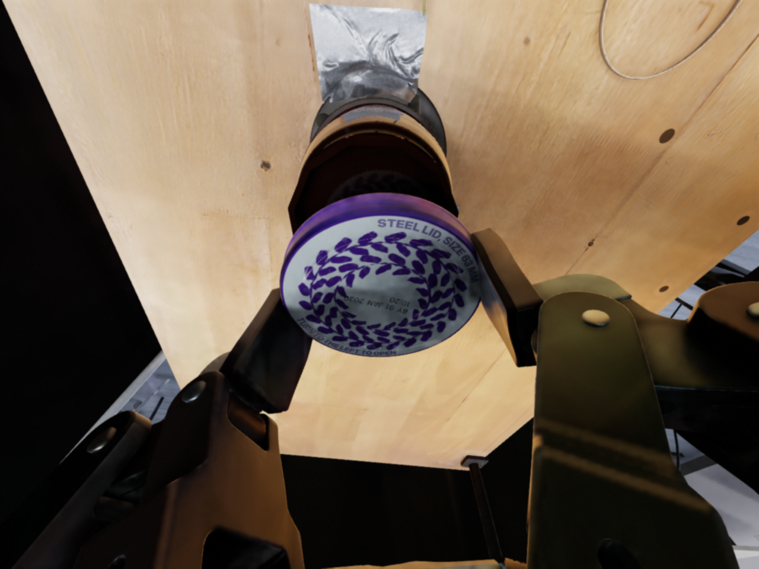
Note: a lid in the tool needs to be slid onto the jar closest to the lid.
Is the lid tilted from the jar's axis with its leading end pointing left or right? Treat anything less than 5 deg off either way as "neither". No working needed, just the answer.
neither

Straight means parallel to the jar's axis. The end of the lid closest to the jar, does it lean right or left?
It leans left.

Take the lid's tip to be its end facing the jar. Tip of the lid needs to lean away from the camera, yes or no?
Yes

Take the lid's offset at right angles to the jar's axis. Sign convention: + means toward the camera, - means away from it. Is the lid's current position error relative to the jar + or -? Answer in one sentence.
The error is -.

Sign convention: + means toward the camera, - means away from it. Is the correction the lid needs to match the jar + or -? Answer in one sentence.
The correction is +.

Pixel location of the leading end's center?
(381, 285)

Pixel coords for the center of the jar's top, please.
(373, 231)

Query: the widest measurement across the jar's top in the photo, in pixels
169

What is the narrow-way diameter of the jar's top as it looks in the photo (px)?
159

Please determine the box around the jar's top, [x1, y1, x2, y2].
[287, 137, 457, 295]

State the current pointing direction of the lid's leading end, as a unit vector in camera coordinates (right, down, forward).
[-0.02, -0.68, 0.74]

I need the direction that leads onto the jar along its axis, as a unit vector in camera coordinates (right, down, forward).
[0.00, -0.59, 0.81]

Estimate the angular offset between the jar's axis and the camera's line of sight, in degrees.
24

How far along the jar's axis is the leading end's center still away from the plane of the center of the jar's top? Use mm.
13 mm

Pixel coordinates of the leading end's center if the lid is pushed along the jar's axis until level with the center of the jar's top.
(381, 266)
